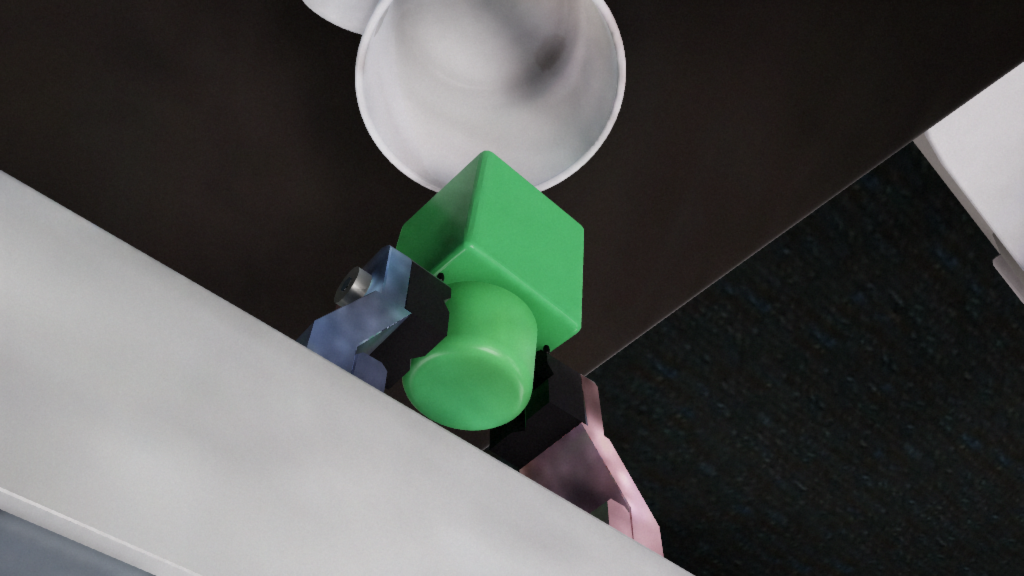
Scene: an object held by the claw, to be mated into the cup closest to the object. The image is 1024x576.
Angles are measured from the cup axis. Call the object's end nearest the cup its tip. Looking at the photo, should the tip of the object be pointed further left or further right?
It should be pointed further left.
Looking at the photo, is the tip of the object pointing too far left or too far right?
It's pointing too far right.
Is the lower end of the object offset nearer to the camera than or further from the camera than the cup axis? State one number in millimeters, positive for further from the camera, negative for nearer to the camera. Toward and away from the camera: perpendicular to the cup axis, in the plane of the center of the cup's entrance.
27.6
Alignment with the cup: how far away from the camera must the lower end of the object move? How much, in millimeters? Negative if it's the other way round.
-27.6
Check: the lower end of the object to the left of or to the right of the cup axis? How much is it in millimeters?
left, 1.6 mm
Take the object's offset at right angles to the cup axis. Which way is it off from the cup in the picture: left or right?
Left
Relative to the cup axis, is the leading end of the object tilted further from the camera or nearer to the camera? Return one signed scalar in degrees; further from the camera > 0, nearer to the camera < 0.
-4
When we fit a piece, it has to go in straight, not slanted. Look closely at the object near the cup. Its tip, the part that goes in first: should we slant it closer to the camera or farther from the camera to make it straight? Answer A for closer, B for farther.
B
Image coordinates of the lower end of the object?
(492, 227)
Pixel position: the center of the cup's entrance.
(491, 84)
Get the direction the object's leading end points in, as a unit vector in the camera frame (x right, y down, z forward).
[0.08, -0.64, 0.76]
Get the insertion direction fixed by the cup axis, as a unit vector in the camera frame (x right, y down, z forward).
[-0.05, -0.59, 0.80]
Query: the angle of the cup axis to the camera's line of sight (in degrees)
23 degrees
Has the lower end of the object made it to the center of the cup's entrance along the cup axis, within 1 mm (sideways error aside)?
no
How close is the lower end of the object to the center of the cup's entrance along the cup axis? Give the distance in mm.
18.6 mm
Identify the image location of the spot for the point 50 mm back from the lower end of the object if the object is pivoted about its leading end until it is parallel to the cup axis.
(500, 369)
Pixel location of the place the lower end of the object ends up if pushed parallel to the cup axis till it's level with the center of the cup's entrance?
(490, 187)
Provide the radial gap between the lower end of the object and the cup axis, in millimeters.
27.6 mm
